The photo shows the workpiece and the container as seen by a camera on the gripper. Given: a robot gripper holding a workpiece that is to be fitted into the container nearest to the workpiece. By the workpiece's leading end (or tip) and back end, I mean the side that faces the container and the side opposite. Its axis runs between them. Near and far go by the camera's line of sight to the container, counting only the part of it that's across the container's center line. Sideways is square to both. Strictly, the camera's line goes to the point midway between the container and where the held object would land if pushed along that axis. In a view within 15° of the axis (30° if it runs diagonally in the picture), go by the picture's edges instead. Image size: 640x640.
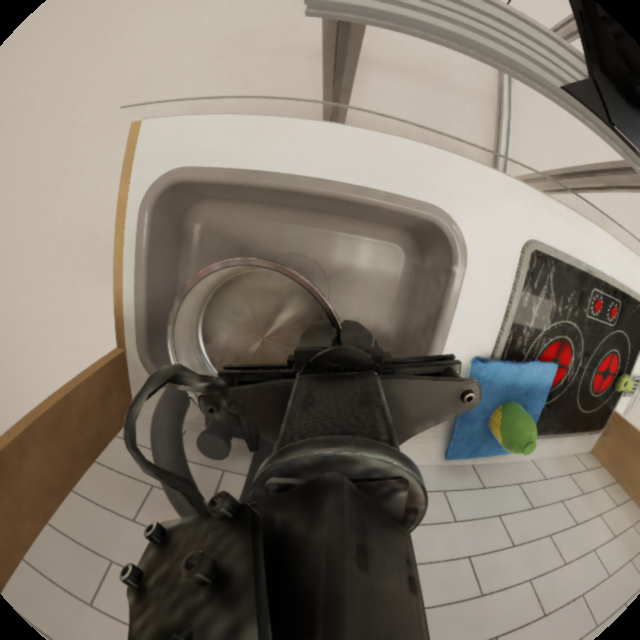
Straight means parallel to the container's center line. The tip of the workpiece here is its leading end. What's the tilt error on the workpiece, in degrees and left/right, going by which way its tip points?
5° right
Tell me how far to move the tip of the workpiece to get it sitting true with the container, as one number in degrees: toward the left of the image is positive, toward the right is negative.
5°
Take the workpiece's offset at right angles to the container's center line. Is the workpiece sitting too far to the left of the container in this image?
Yes
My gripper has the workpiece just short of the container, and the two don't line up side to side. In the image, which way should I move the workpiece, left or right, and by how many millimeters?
Right, 4 mm
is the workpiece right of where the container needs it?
no
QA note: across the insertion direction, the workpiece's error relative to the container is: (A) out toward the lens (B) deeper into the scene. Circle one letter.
B
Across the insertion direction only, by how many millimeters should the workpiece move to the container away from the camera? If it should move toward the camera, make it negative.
-12 mm
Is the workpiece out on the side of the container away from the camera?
Yes
